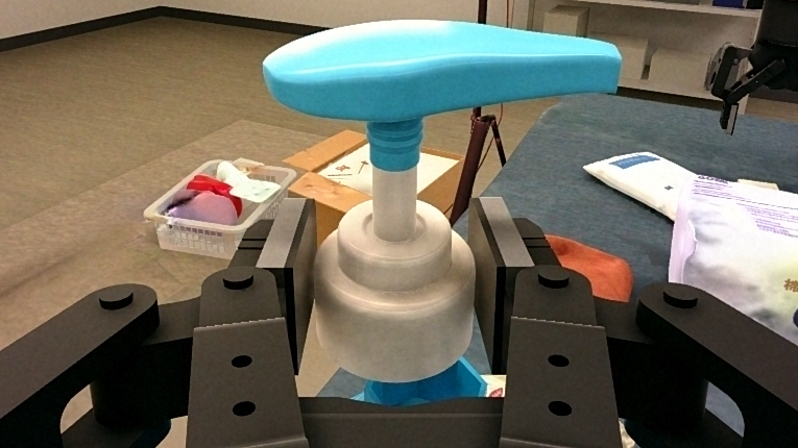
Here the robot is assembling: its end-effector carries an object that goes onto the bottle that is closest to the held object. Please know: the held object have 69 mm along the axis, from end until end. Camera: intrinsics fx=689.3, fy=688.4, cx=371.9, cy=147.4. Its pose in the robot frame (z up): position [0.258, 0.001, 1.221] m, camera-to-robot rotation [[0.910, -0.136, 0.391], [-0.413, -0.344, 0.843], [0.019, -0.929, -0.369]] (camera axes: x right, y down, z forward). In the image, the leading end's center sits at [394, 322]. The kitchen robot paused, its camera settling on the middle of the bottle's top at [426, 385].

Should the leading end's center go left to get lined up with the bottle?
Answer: no
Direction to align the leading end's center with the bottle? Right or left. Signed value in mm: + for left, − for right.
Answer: -8.3
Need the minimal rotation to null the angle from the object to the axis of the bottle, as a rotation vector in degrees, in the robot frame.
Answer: [-6, 5, 0]
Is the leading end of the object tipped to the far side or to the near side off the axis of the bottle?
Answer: far side
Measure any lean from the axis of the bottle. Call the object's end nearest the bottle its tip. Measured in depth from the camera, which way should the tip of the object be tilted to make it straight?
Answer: Toward the camera
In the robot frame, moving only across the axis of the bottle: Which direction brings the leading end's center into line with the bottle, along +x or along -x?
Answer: +x
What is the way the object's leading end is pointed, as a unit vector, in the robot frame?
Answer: [0.08, 0.10, -0.99]
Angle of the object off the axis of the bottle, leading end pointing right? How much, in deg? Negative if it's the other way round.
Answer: 1
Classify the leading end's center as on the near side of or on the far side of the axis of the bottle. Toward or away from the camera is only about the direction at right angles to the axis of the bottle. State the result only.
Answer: near side
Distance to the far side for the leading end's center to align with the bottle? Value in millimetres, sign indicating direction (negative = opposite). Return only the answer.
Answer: 3.6
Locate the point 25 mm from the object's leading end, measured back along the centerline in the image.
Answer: [394, 233]
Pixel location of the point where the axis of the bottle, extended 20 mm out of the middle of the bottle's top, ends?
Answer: [430, 316]
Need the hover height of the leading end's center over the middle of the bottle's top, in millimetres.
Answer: 20.4 mm
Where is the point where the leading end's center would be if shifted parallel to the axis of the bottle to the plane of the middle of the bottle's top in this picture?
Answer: [391, 393]
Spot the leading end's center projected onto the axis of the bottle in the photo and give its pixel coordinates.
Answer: [430, 315]
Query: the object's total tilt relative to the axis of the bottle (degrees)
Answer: 8°
